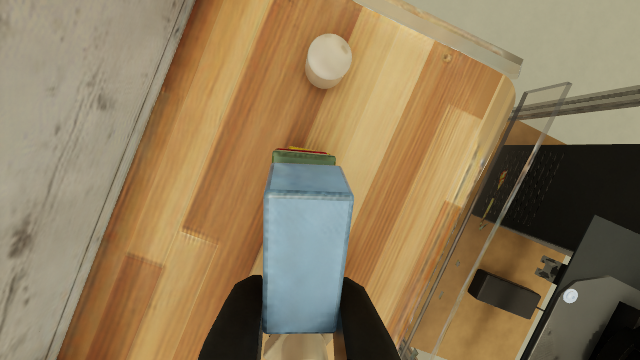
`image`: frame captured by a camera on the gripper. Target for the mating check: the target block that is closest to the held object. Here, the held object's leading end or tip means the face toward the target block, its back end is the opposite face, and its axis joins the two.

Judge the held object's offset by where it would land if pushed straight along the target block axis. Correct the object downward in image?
No

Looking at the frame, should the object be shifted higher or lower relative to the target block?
Higher

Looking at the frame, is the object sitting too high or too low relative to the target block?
Too low

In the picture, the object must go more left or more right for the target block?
More left

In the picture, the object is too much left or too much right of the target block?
Too much right

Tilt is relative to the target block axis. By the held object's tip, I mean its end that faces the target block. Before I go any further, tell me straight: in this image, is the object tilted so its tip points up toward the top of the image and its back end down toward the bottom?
Yes

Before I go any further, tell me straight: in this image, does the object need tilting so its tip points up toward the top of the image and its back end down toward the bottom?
No

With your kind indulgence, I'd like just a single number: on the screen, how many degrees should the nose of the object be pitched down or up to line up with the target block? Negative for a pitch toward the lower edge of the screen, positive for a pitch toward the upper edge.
-16.5°

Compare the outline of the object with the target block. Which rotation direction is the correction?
Clockwise

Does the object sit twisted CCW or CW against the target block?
It sits twisted 1.9° CCW.

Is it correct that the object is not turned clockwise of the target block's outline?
Yes
